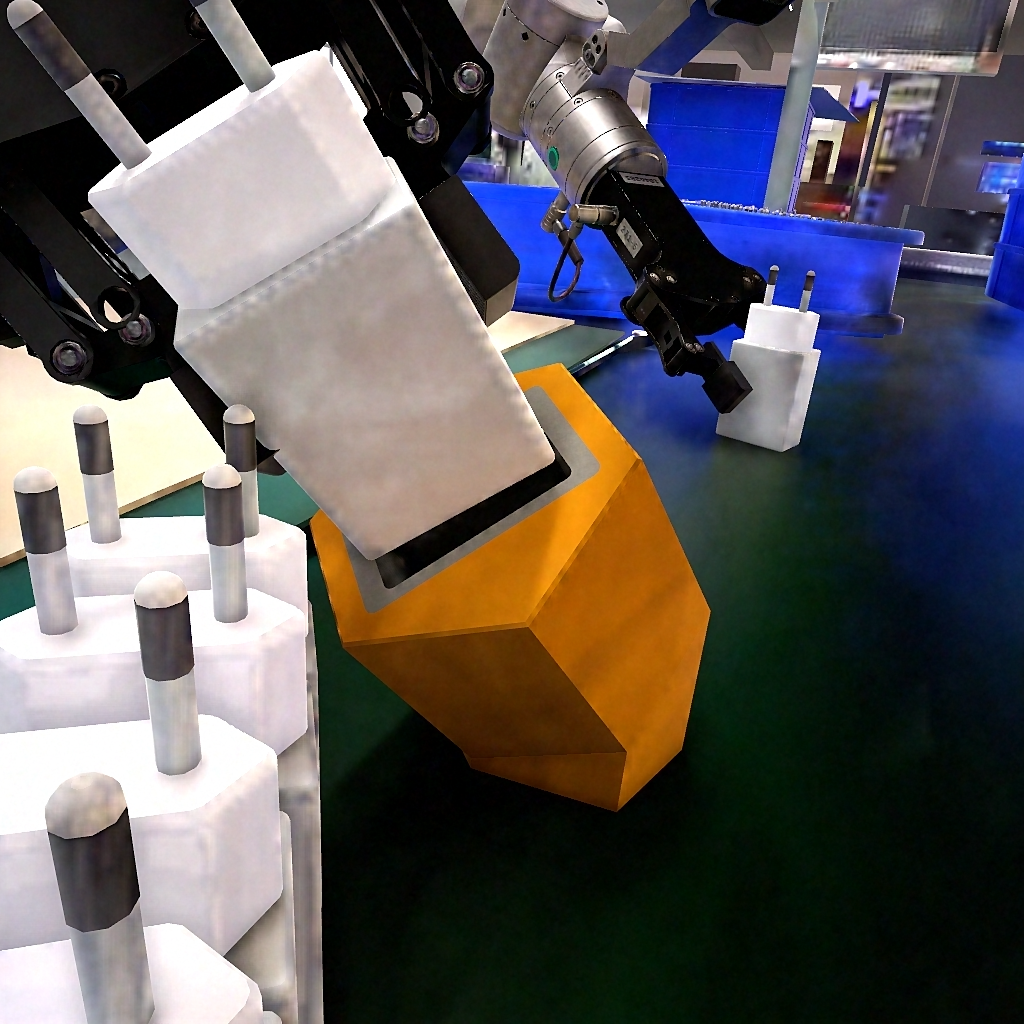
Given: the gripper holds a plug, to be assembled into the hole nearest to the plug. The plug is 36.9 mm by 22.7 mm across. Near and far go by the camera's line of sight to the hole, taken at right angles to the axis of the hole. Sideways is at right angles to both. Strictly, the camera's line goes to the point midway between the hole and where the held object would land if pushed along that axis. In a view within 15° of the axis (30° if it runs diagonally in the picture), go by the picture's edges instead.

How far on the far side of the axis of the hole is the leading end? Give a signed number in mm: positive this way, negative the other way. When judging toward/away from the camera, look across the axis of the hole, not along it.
0.5
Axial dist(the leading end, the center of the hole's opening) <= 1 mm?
No
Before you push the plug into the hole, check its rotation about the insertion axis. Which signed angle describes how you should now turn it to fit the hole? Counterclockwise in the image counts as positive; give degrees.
+5°
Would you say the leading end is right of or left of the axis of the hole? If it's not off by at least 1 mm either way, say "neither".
neither
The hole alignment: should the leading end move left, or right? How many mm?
Left, 0.5 mm
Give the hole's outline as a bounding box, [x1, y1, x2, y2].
[357, 402, 574, 592]
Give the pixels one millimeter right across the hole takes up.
5.5
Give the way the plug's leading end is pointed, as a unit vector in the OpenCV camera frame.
[0.41, 0.62, 0.67]
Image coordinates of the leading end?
[449, 475]
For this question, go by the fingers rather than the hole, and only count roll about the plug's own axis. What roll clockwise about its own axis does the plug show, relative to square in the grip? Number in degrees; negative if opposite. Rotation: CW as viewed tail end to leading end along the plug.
11
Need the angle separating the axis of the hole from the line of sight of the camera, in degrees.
49 degrees
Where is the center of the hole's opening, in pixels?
[458, 492]
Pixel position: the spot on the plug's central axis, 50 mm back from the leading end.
[281, 236]
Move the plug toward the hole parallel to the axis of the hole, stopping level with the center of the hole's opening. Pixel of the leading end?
[460, 489]
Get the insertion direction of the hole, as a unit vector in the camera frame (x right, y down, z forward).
[0.40, 0.59, 0.70]
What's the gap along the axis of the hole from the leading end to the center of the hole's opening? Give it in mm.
4.2 mm
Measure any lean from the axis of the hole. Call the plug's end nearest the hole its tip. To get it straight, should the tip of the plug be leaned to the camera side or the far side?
Lean it 2° to the far side.
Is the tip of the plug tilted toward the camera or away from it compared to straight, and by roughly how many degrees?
Toward the camera, 2°
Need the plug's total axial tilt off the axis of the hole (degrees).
3 degrees
